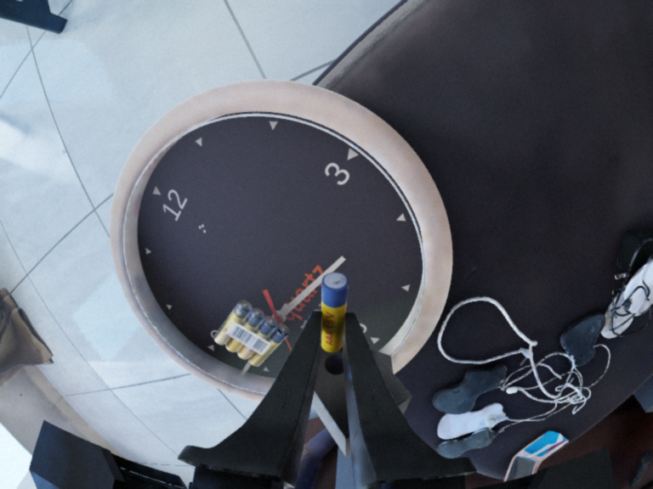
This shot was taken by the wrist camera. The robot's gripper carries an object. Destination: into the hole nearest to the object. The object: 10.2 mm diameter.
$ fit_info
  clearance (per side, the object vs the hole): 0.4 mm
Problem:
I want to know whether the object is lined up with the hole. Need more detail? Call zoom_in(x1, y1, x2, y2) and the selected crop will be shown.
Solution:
zoom_in(280, 270, 390, 380)
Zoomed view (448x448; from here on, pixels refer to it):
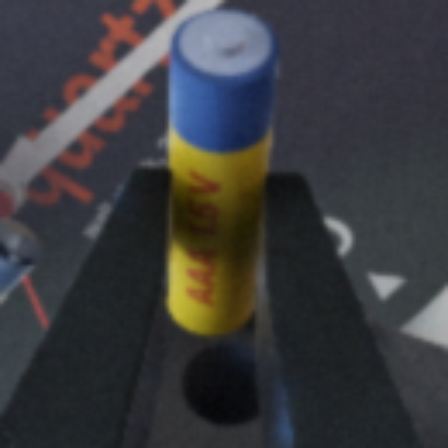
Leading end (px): [211, 301]
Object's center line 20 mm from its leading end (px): [217, 197]
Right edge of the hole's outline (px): [277, 379]
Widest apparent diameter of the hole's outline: 96 px
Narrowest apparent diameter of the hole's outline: 83 px
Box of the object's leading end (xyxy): [167, 266, 254, 338]
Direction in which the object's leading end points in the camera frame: [-0.02, 0.79, 0.61]
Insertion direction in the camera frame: [0.05, 0.75, 0.66]
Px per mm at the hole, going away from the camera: 7.6
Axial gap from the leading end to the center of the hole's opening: 3 mm
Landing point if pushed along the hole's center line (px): [212, 313]
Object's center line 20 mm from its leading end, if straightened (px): [203, 207]
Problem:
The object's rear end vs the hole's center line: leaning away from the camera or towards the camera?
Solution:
Away
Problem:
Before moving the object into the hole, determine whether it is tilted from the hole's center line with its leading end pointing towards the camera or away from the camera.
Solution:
Towards
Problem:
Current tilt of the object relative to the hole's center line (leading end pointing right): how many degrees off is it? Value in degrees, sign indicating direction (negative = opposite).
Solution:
-4
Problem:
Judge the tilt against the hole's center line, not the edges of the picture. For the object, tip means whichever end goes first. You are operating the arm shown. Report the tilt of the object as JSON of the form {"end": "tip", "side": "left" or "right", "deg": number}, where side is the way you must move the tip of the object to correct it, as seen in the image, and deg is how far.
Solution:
{"end": "tip", "side": "right", "deg": 4}
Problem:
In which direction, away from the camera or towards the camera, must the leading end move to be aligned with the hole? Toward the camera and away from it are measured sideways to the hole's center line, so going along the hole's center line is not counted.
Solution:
Towards
